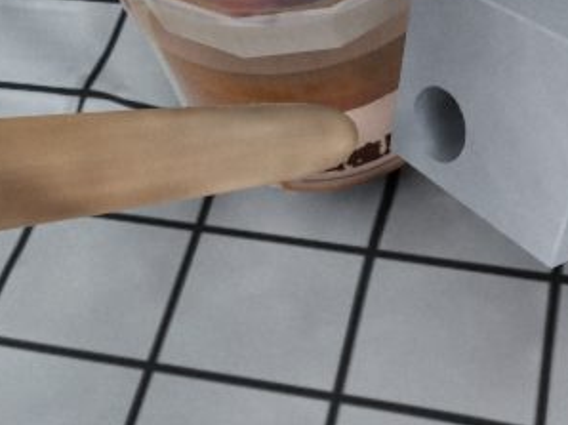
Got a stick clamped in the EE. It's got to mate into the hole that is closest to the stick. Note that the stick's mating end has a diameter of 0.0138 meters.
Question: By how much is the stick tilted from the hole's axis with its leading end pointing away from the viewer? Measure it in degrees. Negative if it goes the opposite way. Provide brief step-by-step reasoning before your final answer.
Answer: Leading end at (348, 134)
30 mm back along its center line: (189, 152)
If it were straight, that would be at (192, 177)
The difference has a component of 2.6 px toward the viewer
At about 2.53 px/mm, that's 2.6 / 2.53 = 1.0 mm
Its tail end leans asin(1.0 / 30) = 2° that way, so its leading end points away from the viewer
Answer: 2

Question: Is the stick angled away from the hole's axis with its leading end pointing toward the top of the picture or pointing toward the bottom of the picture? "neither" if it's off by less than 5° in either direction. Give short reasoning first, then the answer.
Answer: Leading end at (348, 134)
30 mm back along its center line: (189, 152)
If it were straight, that would be at (192, 177)
The difference has a component of 24.4 px toward the top of the picture
At about 6.56 px/mm, that's 24.4 / 6.56 = 3.7 mm
Its tail end leans asin(3.7 / 30) = 7° that way, so its leading end points toward the bottom of the picture
Answer: down

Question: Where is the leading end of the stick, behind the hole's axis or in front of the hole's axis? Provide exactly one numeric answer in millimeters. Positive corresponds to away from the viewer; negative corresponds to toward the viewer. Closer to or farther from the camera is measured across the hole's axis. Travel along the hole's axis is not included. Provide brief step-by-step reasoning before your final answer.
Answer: Leading end at (348, 134), hole at (438, 125)
Gap along the axis ≈ 18.7 mm
Pushed straight in, it lands at (427, 112)
Its miss has a component of 7.6 px away from the viewer
Scale that way ≈ 3.42 px/mm
Offset = 7.6 / 3.42 = 2.2 mm
Answer: 2.2

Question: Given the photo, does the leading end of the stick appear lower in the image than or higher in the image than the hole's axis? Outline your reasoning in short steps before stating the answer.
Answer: Leading end at (348, 134), hole at (438, 125)
Gap along the axis ≈ 18.7 mm
Pushed straight in, it lands at (427, 112)
Its miss has a component of 14.7 px toward the top of the picture
Scale that way ≈ 5.32 px/mm
Offset = 14.7 / 5.32 = 2.8 mm
Answer: higher

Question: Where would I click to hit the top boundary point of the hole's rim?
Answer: (427, 86)

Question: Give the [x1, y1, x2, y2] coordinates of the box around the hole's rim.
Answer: [412, 86, 465, 162]

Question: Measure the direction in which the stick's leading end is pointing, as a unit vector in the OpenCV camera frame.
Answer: [0.78, -0.16, 0.60]

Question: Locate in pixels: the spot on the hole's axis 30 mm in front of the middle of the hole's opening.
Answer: (305, 163)

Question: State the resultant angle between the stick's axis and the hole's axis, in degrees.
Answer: 7
